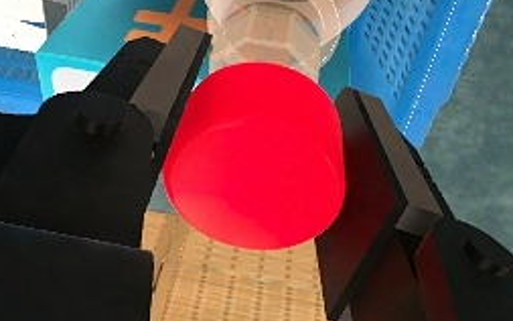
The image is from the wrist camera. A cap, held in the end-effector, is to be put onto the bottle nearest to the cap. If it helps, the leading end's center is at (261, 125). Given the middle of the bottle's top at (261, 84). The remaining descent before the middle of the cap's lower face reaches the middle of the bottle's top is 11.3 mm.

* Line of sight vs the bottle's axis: 40 degrees
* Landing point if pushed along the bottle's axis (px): (267, 86)
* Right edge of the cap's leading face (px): (338, 139)
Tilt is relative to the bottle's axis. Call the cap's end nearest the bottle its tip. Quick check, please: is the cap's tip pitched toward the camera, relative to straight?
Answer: No
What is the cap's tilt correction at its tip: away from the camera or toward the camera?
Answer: The tip needs 6° toward the camera.
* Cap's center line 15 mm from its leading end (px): (252, 184)
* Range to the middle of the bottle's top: 9.7 cm
